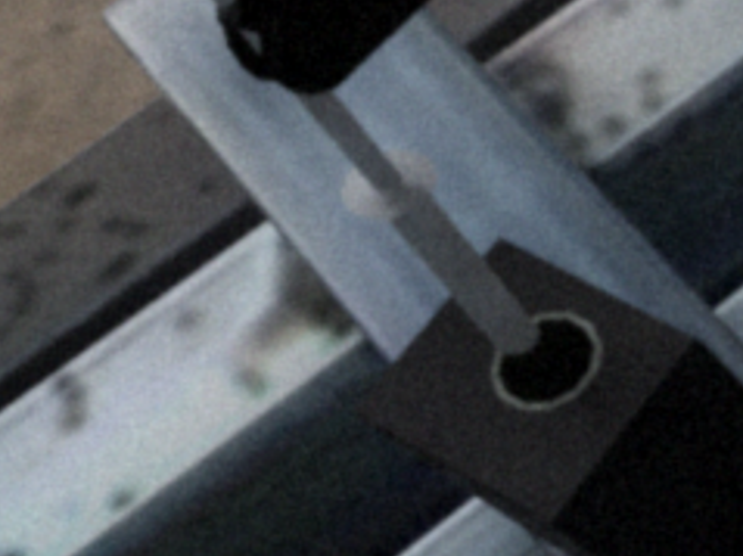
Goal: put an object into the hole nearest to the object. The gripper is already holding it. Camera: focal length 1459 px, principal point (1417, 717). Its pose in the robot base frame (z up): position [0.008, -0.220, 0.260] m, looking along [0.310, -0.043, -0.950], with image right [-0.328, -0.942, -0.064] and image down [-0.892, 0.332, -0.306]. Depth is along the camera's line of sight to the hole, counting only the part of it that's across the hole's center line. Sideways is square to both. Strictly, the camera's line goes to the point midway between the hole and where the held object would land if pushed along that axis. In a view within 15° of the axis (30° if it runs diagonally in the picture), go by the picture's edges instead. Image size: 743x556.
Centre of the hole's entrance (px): (546, 360)
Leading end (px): (517, 337)
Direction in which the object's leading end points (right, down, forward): [-0.04, 0.39, 0.92]

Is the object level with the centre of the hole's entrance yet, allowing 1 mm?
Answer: Yes
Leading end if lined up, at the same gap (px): (541, 356)
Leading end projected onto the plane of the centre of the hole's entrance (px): (522, 342)

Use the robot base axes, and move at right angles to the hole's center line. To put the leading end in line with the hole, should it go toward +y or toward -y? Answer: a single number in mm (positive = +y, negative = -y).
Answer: -2.3

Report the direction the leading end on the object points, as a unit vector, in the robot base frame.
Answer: [-0.05, 0.13, -0.99]

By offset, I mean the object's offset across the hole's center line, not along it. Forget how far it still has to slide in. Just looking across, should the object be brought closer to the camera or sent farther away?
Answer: closer

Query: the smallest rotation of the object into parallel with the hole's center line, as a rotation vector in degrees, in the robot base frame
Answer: [-7, -3, 0]

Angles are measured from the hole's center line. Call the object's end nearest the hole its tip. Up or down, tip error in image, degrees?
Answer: Down 8°

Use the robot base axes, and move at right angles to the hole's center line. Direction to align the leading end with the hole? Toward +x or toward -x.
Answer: -x

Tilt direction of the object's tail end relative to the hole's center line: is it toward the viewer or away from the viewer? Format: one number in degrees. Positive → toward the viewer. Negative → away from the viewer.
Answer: 1
